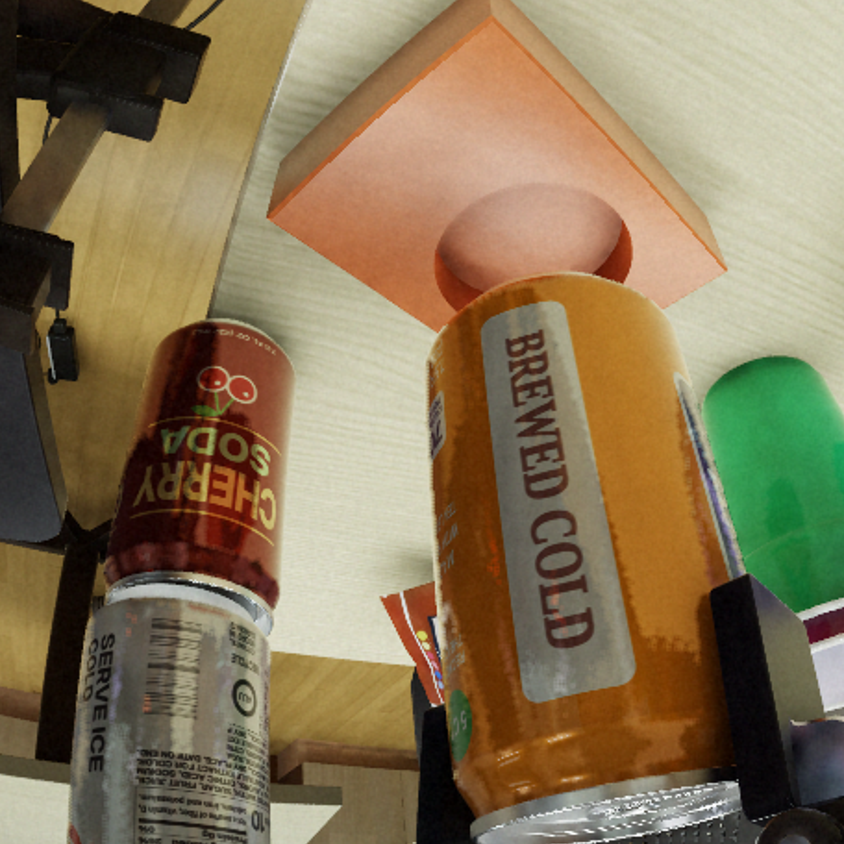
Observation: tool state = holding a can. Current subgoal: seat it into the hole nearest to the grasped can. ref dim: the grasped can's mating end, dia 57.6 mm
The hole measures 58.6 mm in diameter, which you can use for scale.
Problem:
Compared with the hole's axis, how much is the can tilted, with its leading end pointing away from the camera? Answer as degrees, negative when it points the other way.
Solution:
-1.4

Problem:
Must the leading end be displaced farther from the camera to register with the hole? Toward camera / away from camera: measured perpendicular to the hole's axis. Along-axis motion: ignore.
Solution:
Yes

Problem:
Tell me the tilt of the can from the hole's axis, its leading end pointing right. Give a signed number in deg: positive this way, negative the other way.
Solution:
-0.8
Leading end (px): x=547, y=343
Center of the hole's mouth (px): x=534, y=264
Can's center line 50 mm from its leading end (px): x=581, y=534
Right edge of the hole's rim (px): x=632, y=249
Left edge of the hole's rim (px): x=436, y=280
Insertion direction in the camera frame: [-0.15, -0.82, 0.55]
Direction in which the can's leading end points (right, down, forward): [-0.16, -0.84, 0.53]
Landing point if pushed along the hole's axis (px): x=526, y=208
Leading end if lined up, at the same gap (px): x=555, y=400
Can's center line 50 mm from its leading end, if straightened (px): x=577, y=531
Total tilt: 1.6°
